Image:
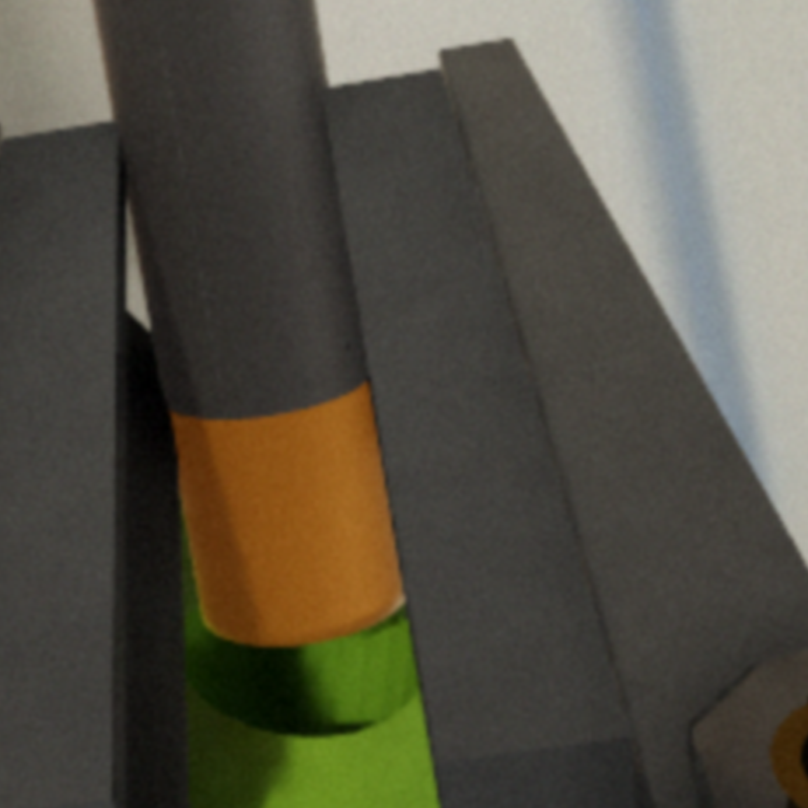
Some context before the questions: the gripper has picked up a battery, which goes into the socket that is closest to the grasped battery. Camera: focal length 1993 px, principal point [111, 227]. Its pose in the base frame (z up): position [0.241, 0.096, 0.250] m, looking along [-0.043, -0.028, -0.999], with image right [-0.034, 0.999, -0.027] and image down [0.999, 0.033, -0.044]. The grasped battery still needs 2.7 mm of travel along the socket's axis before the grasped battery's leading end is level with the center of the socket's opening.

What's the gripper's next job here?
Tilt the battery's back end 13° right and 14° closer to the camera, pivoting on its leading end. Then guide it straight in.
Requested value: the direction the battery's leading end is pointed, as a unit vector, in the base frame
[0.95, 0.20, -0.26]
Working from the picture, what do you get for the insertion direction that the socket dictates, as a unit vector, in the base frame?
[0.86, 0.00, -0.50]
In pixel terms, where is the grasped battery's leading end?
[308, 624]
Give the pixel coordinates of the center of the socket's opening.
[300, 652]
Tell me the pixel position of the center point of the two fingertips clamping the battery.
[246, 259]
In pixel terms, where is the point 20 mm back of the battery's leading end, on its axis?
[261, 344]
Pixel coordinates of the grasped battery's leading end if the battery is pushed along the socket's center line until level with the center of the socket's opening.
[306, 655]
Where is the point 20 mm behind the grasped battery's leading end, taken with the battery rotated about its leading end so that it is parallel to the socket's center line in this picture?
[328, 373]
